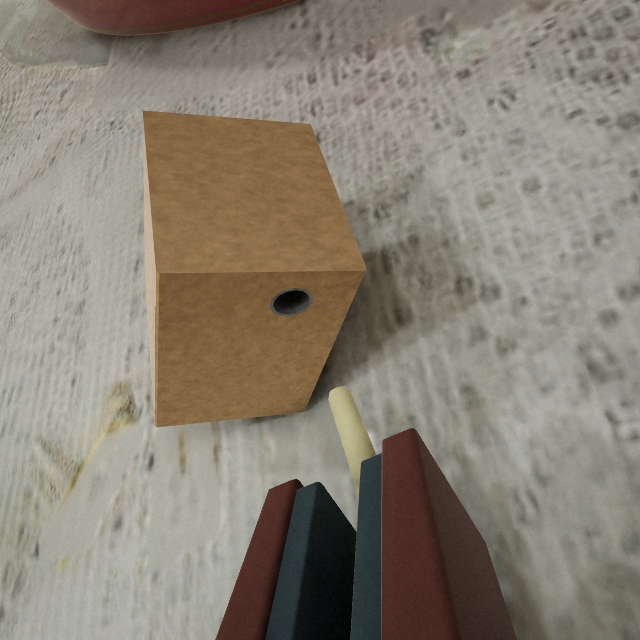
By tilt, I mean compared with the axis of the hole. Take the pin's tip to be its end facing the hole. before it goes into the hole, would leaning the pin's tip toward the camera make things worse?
yes

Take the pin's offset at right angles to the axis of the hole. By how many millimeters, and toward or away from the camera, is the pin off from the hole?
2 mm away from the camera.

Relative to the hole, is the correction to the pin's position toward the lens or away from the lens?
Toward the lens

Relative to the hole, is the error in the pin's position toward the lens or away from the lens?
Away from the lens

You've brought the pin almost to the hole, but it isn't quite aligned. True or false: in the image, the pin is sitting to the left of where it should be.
False

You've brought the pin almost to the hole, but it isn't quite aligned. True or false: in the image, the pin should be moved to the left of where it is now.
True

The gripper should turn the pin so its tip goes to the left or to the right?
So the tip goes to the right.
